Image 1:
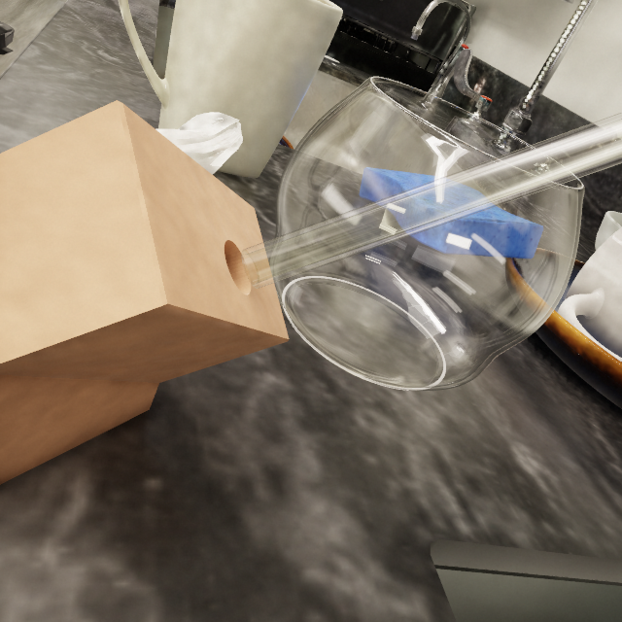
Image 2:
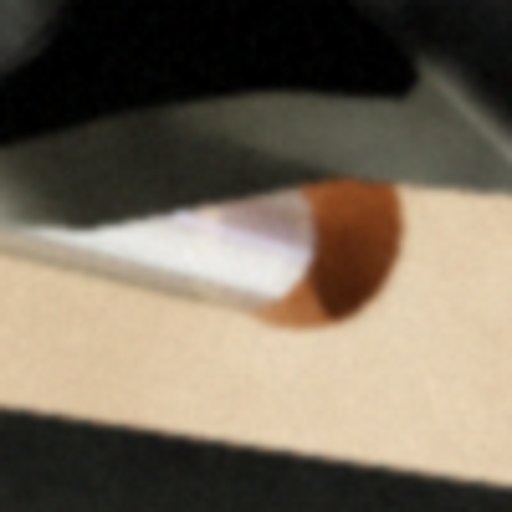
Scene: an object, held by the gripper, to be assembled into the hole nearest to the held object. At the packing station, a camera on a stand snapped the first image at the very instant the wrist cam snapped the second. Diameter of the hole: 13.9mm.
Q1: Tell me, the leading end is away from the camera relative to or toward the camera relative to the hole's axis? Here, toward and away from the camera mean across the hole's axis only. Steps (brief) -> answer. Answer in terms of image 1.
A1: Image 1: leading end at [250, 269], hole at [238, 267]
Image 2: leading end at [241, 234], hole at [300, 227]
Let g be the gap along the axis, d the offset away from image 1's camera, and s the offset downward in image 1
s ≈ 1.4 mm
In image 1 it looks 2.6 mm out along the axis: 0.95 g + 0.32 d = 2.6
In image 2 it looks 1.6 mm across the axis (down is positive): 0.74 d - 0.67 s = 1.6
Solving: g = 1.6 mm, d = 3.4 mm
=> away
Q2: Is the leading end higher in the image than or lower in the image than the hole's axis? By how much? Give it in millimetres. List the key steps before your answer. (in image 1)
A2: Leading end at [250, 269], hole at [238, 267]
Gap along the axis ≈ 1.6 mm
Pushed straight in, it lands at [244, 271]
Its miss has a component of 5.7 px down in the image
Scale that way ≈ 4.12 px/mm
Offset = 5.7 / 4.12 = 1.4 mm
=> lower, 1.4 mm
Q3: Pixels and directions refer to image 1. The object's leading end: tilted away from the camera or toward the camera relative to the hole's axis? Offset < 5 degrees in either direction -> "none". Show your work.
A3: If it were straight, the object would be seen about 73° from end-on
It's seen about 72° from end-on
Its tail end leans 73 - 72 = 1° toward the camera, so its leading end points away from the camera
=> none
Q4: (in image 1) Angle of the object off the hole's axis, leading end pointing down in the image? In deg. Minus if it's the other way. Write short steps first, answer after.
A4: Leading end at [250, 269]
50 mm back along its center line: [448, 199]
If it were straight, that would be at [448, 198]
The difference has a component of 1.1 px down in the image
At about 4.42 px/mm, that's 1.1 / 4.42 = 0.2 mm
Its tail end leans asin(0.2 / 50) = 0° that way
=> 0
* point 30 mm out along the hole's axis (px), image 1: [354, 225]
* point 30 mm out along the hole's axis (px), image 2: [183, 192]
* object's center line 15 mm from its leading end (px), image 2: [183, 217]
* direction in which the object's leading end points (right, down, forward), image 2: [0.37, 0.09, 0.93]
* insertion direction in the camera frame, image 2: [0.37, 0.09, 0.93]
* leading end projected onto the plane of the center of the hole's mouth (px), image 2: [247, 236]
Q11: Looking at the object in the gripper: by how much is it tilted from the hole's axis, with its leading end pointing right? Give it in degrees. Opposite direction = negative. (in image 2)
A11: 0
